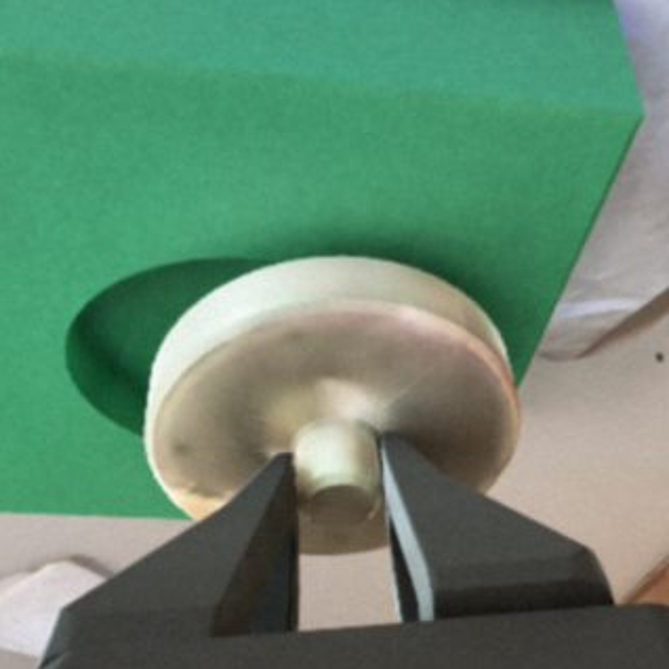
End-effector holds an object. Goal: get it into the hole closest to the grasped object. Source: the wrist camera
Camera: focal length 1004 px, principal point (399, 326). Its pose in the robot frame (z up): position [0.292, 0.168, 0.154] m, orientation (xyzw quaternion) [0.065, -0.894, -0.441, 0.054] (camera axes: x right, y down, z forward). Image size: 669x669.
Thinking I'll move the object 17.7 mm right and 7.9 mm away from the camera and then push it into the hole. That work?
No. That move goes the wrong way. Swing the object's tail end 2° left and 11° away from the camera, pivoting on its leading end. Shift the object 17.7 mm left and 7.9 mm away from the camera. Then push it straight in.

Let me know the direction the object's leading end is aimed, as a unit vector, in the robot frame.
[0.03, 0.20, -0.98]

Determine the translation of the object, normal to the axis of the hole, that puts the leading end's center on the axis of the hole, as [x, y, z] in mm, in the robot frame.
[17.2, 8.9, 0.0]

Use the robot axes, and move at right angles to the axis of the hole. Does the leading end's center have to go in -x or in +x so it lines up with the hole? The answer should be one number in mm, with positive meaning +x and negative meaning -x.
17.2

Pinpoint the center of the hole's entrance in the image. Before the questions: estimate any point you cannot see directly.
(244, 371)

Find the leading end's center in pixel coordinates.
(332, 393)

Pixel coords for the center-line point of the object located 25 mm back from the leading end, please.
(339, 495)

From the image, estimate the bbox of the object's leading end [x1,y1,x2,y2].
[150, 253, 508, 505]

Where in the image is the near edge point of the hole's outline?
(241, 257)

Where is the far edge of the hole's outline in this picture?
(246, 458)

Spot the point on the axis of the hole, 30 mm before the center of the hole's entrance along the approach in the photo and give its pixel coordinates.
(235, 503)

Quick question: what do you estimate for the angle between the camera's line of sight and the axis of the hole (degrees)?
55°

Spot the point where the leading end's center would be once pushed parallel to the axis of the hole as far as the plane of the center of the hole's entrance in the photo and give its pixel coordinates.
(332, 351)

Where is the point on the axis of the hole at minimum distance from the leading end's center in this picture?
(241, 413)
